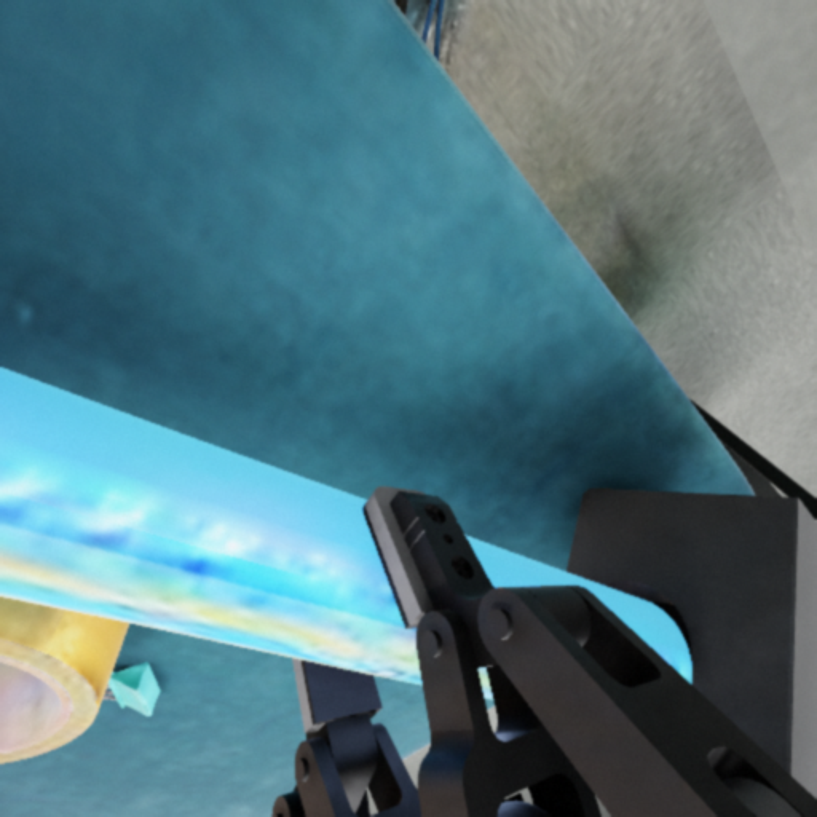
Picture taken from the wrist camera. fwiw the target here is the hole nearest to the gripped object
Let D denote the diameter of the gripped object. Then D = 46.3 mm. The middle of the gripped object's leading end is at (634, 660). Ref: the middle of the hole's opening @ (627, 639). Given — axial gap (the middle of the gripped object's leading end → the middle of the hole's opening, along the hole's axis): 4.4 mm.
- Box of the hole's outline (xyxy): [575, 581, 691, 707]
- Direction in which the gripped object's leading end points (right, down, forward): [0.85, 0.39, 0.36]
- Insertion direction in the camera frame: [0.72, 0.50, 0.49]
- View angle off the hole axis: 27°
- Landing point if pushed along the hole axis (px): (639, 662)
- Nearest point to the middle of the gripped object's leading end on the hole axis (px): (622, 637)
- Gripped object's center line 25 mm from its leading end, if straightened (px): (602, 644)
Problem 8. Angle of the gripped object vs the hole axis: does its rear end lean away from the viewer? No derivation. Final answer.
Yes
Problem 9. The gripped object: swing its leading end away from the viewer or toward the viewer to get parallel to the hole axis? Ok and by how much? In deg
Away, 10°
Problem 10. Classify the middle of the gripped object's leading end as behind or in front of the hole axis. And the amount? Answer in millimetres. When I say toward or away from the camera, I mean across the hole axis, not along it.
In front, 6.8 mm
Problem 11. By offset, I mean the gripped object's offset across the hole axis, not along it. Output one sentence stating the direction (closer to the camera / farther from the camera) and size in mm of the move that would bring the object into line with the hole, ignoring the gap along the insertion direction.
Move it 6.8 mm farther from the camera.
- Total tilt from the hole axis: 12°
